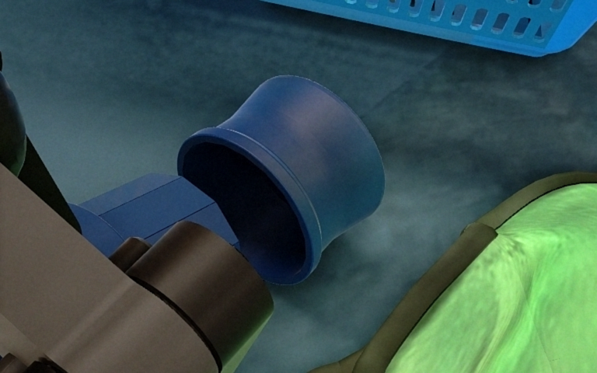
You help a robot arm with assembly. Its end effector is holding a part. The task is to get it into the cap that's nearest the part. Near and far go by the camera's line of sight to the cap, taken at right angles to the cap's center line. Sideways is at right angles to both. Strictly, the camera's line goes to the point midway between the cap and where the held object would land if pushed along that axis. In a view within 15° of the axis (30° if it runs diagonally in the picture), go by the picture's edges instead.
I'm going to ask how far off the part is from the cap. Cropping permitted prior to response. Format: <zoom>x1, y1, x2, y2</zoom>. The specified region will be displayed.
<zoom>120, 43, 450, 373</zoom>
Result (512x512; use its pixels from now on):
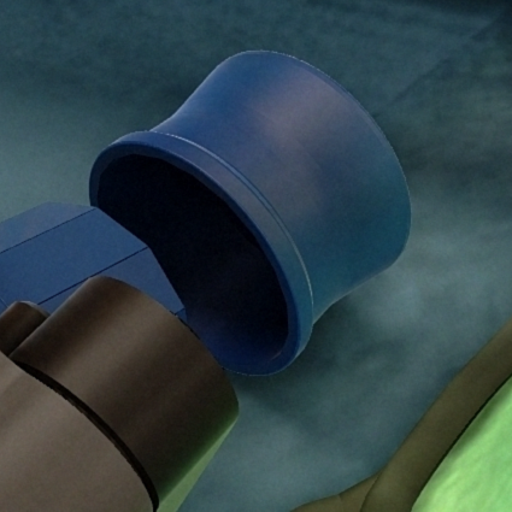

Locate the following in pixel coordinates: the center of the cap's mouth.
[189, 263]

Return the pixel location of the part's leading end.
[92, 322]

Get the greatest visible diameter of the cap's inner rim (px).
255 px

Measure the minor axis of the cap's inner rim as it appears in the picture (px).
125 px

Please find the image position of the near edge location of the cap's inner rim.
[242, 220]

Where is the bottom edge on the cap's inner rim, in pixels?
[272, 362]

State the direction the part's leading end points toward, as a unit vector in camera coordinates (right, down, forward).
[0.57, -0.32, 0.76]

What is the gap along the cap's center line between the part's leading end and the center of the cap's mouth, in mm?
20.0 mm

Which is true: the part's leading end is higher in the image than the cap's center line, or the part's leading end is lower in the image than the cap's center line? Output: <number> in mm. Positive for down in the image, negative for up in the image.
-2.8

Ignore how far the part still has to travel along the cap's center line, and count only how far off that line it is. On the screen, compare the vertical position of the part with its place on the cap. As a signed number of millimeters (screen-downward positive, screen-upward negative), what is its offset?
-2.8 mm

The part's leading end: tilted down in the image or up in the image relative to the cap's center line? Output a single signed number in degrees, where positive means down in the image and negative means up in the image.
8

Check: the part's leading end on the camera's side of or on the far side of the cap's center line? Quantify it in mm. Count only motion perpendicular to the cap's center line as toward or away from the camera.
far side, 1.3 mm

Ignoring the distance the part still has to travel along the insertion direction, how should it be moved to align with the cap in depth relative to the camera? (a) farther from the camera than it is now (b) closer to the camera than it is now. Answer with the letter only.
b

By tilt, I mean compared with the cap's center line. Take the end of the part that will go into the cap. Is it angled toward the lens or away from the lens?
Away from the lens

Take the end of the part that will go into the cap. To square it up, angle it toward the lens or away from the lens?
Toward the lens
